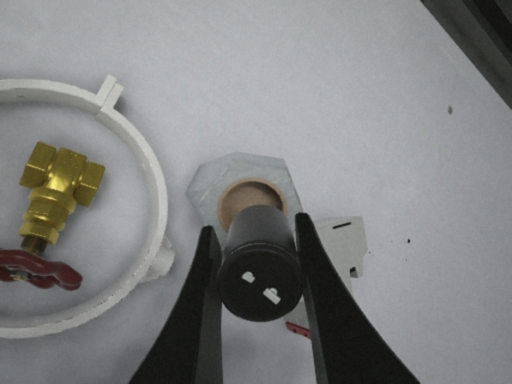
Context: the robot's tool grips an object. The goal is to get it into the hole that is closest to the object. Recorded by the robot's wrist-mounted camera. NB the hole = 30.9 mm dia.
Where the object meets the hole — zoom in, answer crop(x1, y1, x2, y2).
crop(170, 130, 350, 310)
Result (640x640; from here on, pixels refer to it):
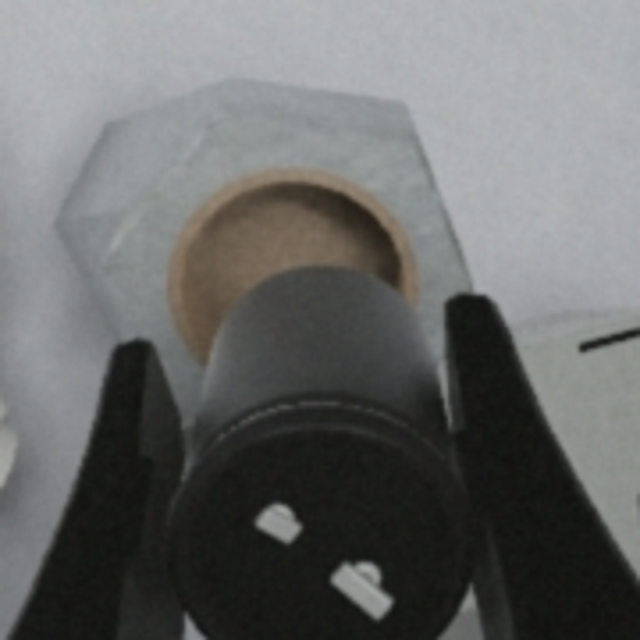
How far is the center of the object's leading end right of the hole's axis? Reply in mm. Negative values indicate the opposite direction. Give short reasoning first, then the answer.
Leading end at (322, 366), hole at (292, 289)
Gap along the axis ≈ 18.7 mm
Pushed straight in, it lands at (323, 310)
Its miss has a component of 31.3 px right
Scale that way ≈ 7.22 px/mm
Offset = 31.3 / 7.22 = 4.3 mm
Answer: 4.3
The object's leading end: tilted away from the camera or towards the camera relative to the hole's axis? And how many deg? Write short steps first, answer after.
If it were straight, the object would be seen about 24° from end-on
It's seen about 23° from end-on
Its rear end leans 24 - 23 = 1° towards the camera, so its leading end points away from the camera
Answer: 1° away
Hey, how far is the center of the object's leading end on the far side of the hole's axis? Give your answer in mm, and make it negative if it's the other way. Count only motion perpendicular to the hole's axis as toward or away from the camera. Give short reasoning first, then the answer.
Leading end at (322, 366), hole at (292, 289)
Gap along the axis ≈ 18.7 mm
Pushed straight in, it lands at (323, 310)
Its miss has a component of 19.8 px away from the camera
Scale that way ≈ 6.75 px/mm
Offset = 19.8 / 6.75 = 2.9 mm
Answer: 2.9
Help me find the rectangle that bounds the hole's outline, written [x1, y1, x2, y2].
[181, 182, 404, 390]
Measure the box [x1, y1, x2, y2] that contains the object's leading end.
[212, 261, 432, 465]
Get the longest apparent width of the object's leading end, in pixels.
221
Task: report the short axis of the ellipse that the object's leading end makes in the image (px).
203
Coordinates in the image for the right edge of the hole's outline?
(404, 294)
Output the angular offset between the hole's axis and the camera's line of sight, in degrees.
21
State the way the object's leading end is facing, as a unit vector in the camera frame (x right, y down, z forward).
[0.02, -0.29, 0.96]
